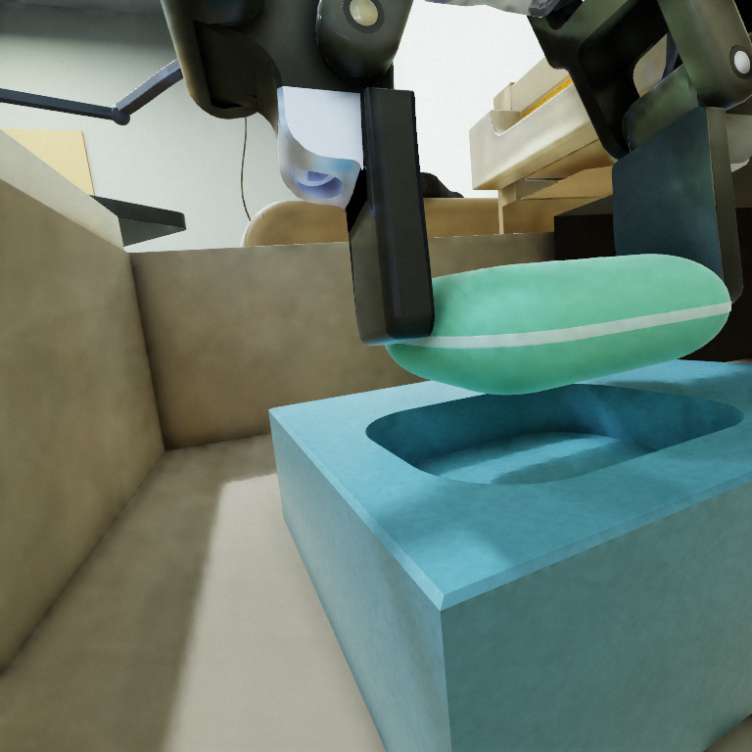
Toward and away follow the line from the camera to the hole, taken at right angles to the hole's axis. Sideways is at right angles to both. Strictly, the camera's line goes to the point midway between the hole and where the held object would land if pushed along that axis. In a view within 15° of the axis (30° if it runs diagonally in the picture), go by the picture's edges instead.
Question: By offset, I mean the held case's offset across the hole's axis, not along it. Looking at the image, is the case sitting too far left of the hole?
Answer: No
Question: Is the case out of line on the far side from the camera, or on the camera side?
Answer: On the far side from the camera, 8 mm.
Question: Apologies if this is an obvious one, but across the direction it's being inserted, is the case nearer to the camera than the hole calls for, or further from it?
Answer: further
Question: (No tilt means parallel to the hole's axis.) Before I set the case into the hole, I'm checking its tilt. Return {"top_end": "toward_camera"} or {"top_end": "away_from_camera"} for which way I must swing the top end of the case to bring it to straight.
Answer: {"top_end": "away_from_camera"}
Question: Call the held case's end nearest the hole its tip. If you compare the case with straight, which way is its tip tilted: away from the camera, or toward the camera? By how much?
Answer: Away from the camera, 2 degrees
